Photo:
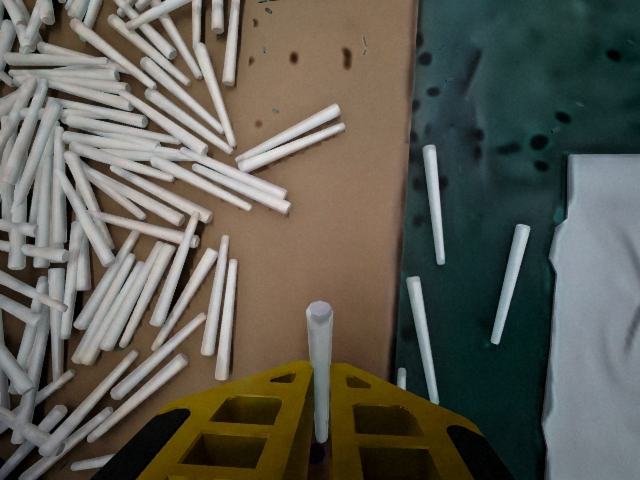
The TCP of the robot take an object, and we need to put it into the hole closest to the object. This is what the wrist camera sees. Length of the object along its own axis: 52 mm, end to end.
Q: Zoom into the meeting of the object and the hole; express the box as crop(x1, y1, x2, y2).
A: crop(250, 340, 390, 480)
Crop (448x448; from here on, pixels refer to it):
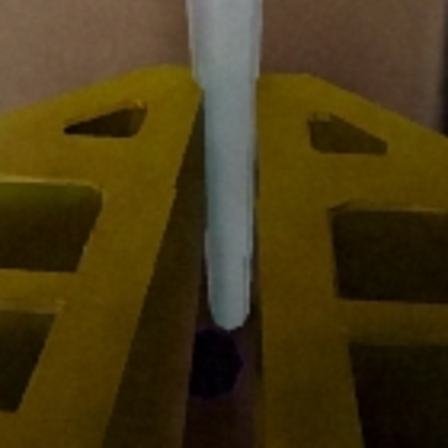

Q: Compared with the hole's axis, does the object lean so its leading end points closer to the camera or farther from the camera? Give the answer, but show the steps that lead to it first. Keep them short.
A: If it were straight, the object would be seen about 34° from end-on
It's seen about 29° from end-on
Its rear end leans 34 - 29 = 5° closer to the camera, so its leading end points farther from the camera
Answer: Farther

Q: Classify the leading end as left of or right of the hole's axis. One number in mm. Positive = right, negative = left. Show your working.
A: Leading end at (229, 315), hole at (206, 363)
Gap along the axis ≈ 1.0 mm
Pushed straight in, it lands at (229, 322)
Its miss has a component of 24.0 px right
Scale that way ≈ 11.05 px/mm
Offset = 24.0 / 11.05 = 2.2 mm
Answer: +2.2

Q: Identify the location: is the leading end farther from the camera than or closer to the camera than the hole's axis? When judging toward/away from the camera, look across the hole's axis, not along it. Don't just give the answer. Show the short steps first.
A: Leading end at (229, 315), hole at (206, 363)
Gap along the axis ≈ 1.0 mm
Pushed straight in, it lands at (229, 322)
Its miss has a component of 40.3 px farther from the camera
Scale that way ≈ 10.71 px/mm
Offset = 40.3 / 10.71 = 3.8 mm
Answer: Farther
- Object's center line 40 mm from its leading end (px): (225, 15)
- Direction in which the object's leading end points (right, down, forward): [0.01, 0.84, 0.54]
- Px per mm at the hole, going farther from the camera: 11.1
